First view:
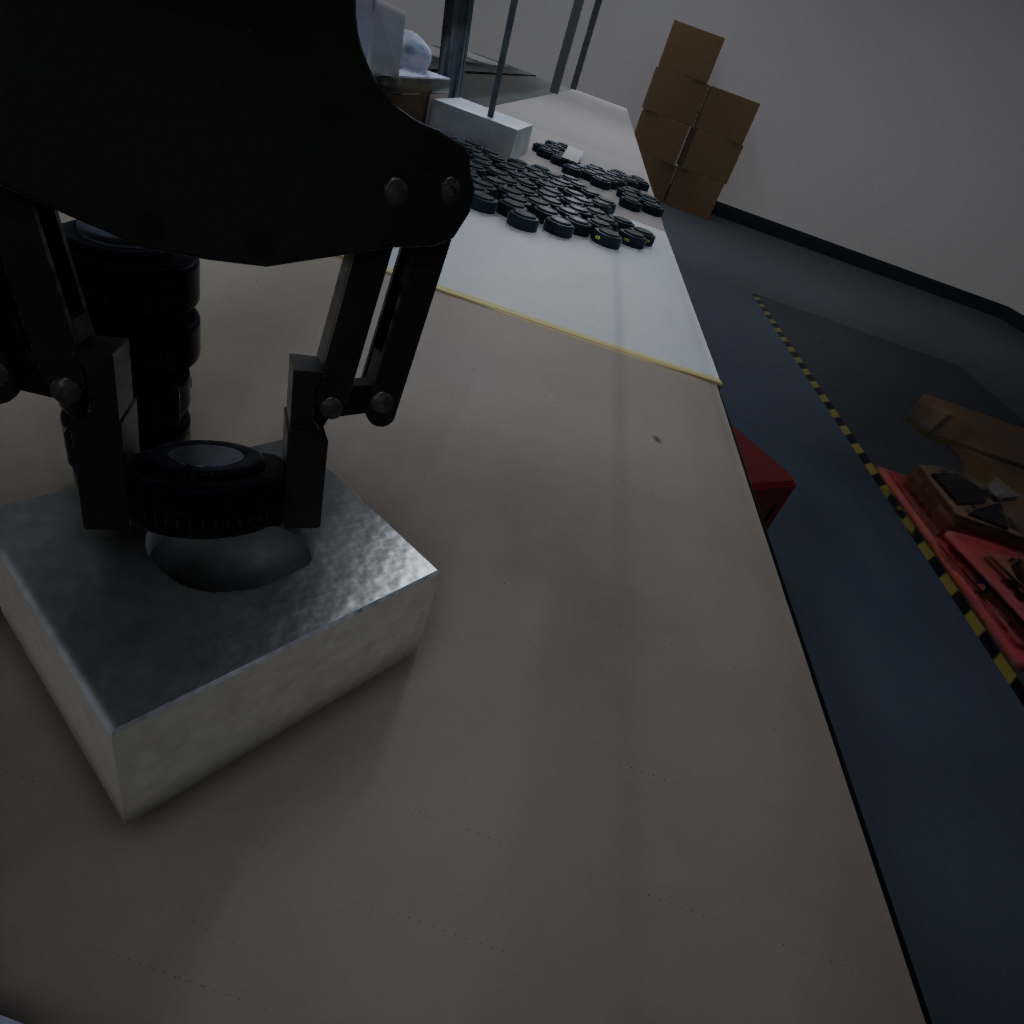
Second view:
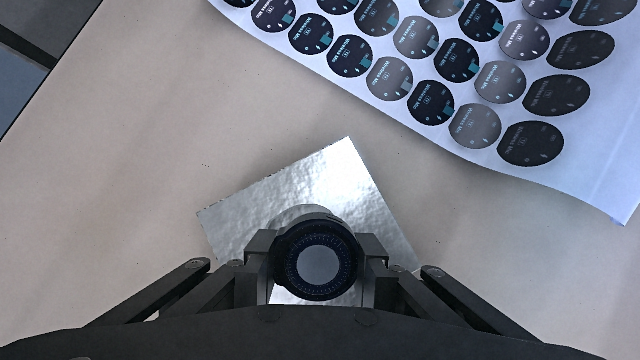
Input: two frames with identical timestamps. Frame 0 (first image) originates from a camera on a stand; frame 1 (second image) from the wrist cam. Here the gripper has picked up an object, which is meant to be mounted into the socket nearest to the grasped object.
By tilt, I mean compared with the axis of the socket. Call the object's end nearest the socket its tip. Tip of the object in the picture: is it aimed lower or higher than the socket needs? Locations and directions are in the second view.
higher

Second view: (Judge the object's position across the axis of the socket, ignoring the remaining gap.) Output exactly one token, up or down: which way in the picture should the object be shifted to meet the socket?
up

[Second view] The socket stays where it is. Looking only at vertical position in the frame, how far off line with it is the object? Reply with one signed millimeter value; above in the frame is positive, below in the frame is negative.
-1.5 mm

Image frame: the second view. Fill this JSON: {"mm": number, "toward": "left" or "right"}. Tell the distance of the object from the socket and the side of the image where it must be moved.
{"mm": 4.4, "toward": "left"}
